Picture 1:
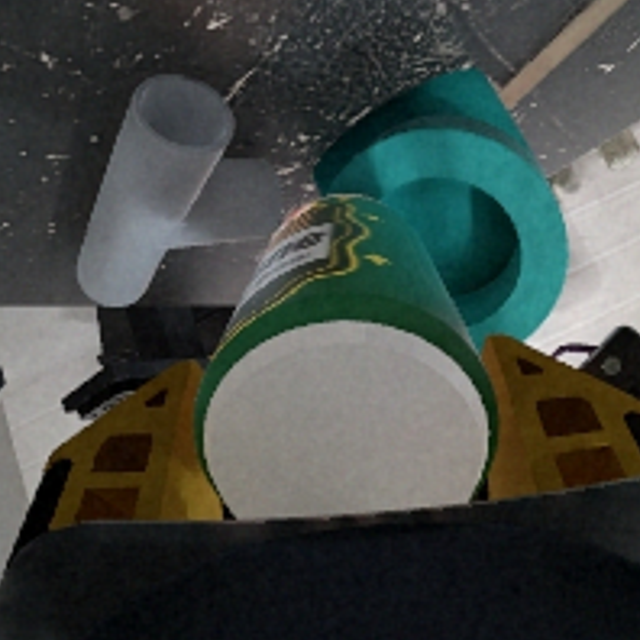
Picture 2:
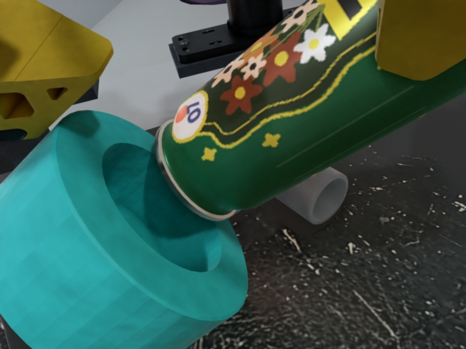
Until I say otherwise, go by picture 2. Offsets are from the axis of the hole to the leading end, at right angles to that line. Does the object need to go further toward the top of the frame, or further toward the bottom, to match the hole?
Further toward the bottom
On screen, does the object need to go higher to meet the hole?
No
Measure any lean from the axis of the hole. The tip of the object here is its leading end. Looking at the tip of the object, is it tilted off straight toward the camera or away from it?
Away
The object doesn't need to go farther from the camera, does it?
No, it doesn't.
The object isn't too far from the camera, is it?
Yes, it is.
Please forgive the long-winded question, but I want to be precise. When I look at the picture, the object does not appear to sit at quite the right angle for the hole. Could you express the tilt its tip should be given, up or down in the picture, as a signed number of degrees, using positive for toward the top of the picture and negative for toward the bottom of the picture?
-6.0°
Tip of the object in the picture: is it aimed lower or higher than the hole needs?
higher
